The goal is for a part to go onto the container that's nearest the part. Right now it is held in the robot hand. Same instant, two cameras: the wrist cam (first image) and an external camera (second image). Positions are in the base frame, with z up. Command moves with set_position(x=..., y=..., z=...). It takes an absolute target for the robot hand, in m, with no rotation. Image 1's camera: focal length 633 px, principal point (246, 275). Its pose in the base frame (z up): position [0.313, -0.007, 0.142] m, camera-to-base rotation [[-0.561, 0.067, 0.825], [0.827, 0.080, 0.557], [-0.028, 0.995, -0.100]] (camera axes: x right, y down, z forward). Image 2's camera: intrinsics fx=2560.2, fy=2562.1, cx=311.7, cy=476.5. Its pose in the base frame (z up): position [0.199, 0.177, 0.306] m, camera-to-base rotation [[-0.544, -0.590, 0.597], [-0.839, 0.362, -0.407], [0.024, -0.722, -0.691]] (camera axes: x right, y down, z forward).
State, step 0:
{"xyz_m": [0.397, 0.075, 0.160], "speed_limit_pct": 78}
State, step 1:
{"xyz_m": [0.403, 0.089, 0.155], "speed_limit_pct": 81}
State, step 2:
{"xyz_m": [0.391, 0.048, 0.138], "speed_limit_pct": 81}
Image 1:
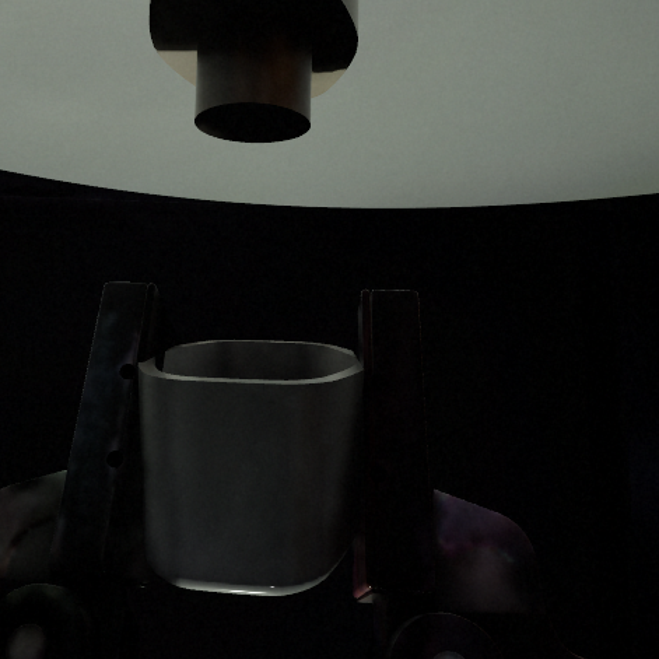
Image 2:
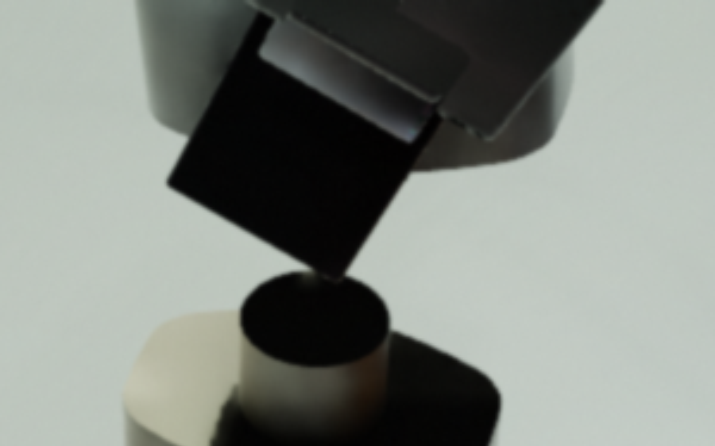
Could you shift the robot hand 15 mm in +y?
set_position(x=0.391, y=0.063, z=0.138)
